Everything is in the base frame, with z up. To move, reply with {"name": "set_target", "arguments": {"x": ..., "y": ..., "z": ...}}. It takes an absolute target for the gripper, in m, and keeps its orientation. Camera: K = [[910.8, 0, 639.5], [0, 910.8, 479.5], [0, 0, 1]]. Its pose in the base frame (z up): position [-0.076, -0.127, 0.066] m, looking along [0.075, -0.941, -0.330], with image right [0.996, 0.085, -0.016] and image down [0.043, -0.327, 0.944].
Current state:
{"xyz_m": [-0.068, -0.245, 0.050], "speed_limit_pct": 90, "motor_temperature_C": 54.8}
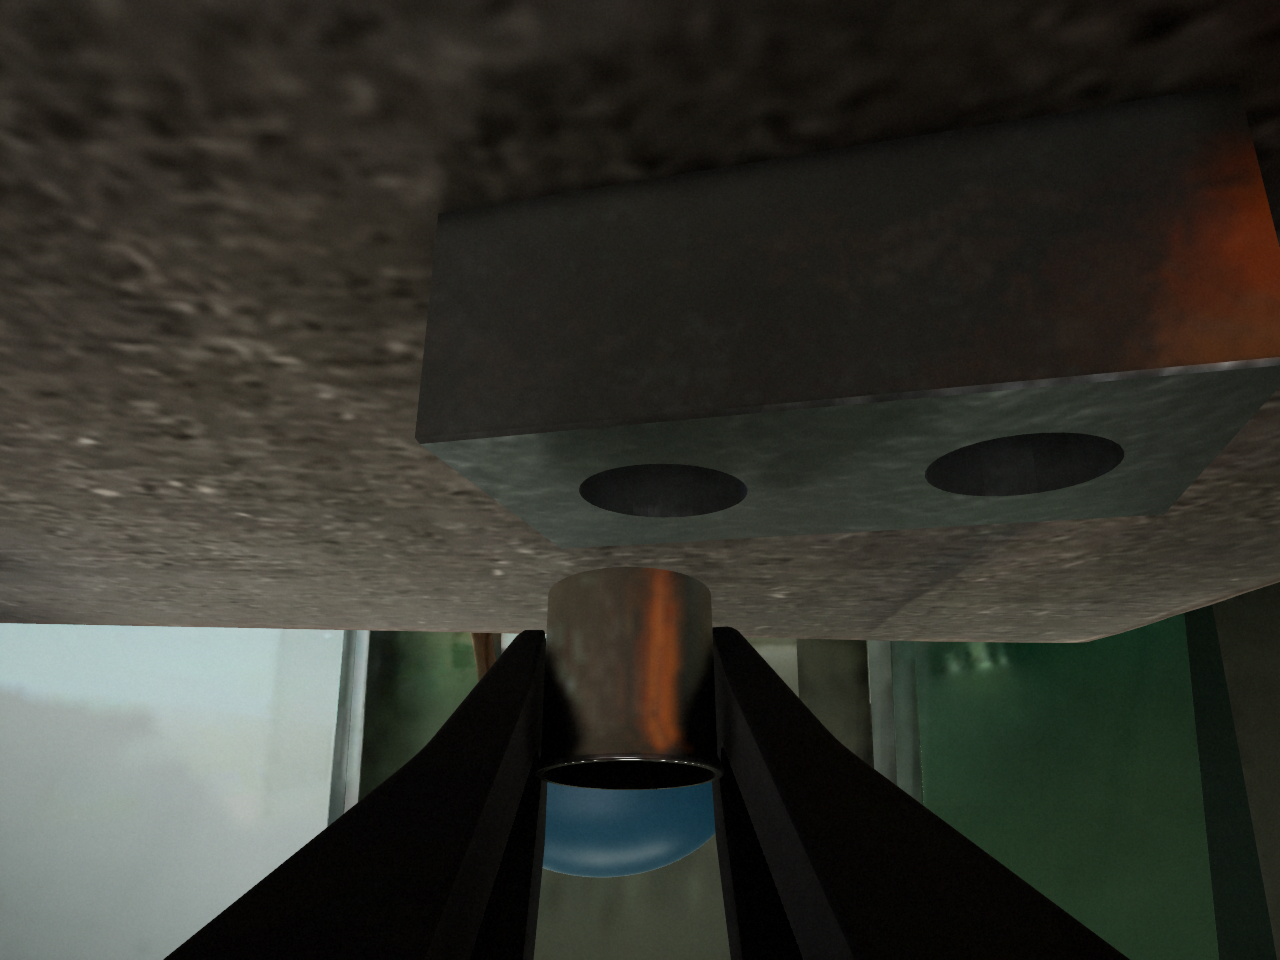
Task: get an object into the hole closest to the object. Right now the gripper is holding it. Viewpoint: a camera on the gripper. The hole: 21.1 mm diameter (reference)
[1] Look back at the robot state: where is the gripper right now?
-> [-0.068, -0.245, 0.050]
